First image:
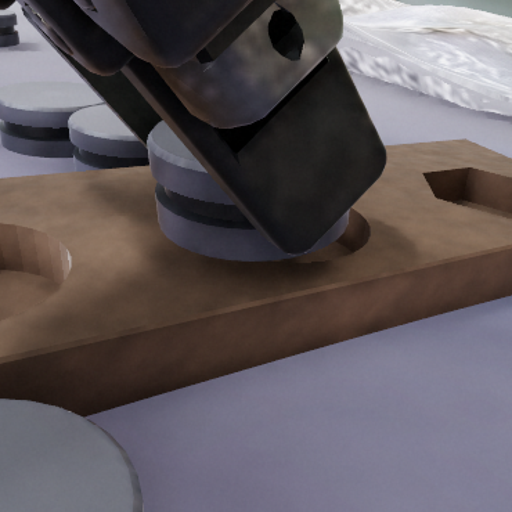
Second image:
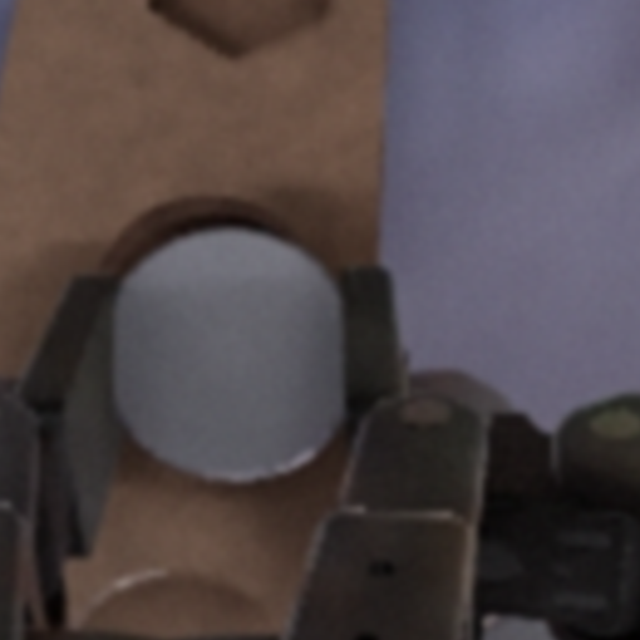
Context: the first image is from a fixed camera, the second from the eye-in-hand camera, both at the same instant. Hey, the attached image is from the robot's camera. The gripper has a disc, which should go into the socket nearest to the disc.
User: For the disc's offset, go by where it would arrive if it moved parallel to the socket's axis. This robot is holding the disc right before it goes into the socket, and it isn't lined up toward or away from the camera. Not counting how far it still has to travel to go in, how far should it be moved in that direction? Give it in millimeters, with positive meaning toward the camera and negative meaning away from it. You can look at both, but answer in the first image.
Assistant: -10.0 mm

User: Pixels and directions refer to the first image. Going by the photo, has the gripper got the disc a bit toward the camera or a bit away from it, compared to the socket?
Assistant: A bit toward the camera, 10.0 mm.

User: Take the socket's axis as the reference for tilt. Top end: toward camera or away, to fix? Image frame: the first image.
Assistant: away

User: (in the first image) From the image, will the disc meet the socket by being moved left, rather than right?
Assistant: No

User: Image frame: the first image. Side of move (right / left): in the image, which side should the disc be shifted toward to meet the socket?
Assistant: Right

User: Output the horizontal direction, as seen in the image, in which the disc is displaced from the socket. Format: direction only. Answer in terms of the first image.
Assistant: left

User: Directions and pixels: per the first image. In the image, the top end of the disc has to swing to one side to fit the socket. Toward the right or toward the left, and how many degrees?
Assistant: Toward the right, 3.7°
